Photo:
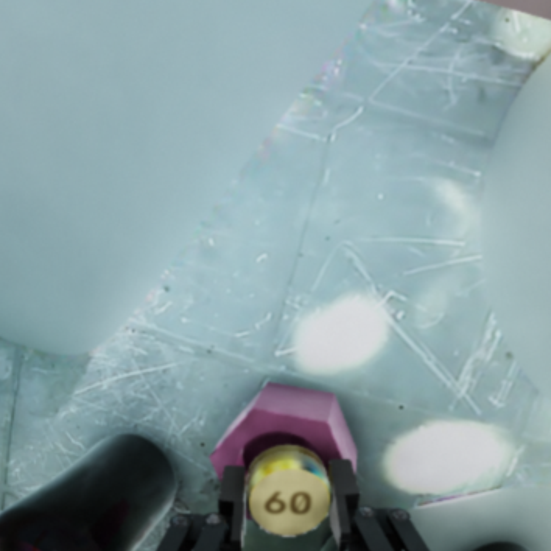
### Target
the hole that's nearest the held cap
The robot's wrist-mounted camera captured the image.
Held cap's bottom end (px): (286, 479)
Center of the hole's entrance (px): (280, 472)
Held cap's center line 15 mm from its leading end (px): (288, 499)
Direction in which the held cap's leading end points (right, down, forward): [-0.01, -0.01, 1.00]
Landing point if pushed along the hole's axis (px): (289, 473)
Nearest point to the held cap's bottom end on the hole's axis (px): (277, 479)
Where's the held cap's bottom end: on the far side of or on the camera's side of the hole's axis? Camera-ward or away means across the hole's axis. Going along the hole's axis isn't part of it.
Camera's side
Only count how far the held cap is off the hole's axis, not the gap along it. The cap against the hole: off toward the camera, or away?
toward the camera
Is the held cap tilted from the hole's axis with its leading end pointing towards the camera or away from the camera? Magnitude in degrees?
Away, 3.2°
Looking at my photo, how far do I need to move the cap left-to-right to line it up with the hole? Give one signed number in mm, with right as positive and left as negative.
-3.0 mm
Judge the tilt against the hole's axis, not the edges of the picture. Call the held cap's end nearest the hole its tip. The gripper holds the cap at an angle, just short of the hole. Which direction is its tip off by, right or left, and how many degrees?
Left, 9.7 degrees
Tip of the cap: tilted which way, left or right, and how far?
9.7° to the left
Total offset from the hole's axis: 3.1 mm
